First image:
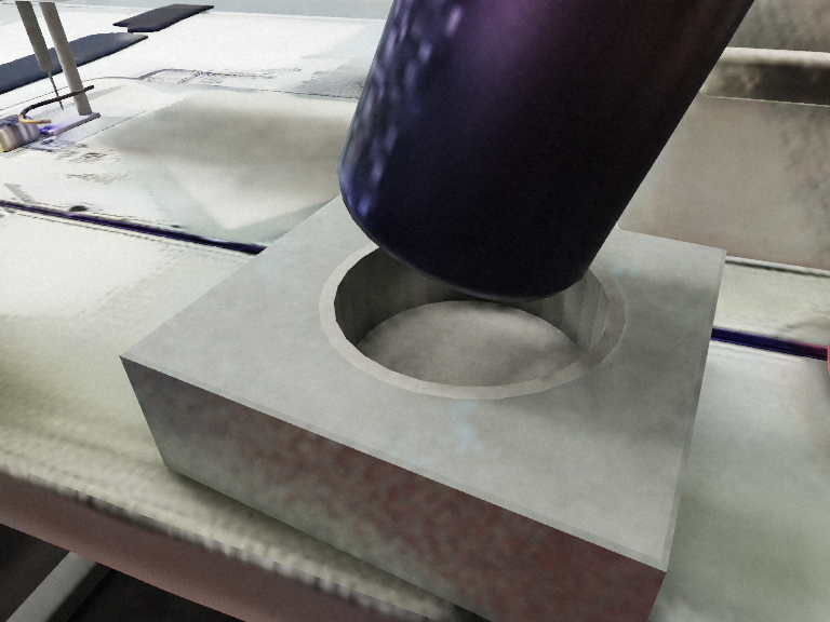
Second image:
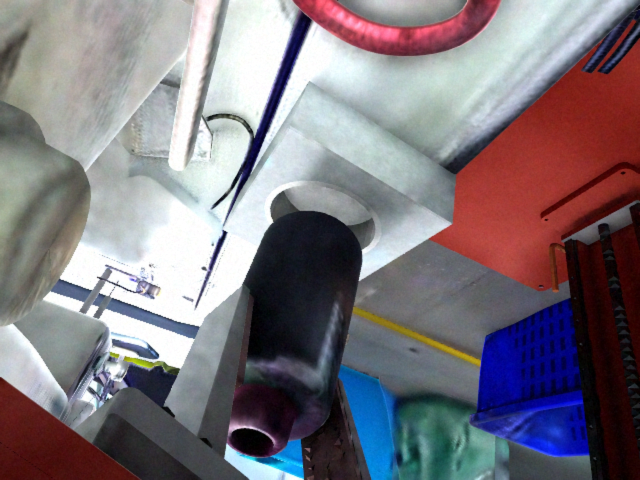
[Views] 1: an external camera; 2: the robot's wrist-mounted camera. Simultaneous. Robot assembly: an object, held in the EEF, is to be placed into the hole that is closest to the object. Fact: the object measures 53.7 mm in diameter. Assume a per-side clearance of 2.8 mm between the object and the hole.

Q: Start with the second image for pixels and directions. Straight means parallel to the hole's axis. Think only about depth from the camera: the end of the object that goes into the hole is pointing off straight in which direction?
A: Away from the camera
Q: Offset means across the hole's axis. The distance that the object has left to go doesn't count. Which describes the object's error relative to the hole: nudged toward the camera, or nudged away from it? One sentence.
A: It's nudged away from the camera.
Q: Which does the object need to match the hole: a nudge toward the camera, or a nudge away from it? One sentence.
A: It needs a nudge toward the camera.
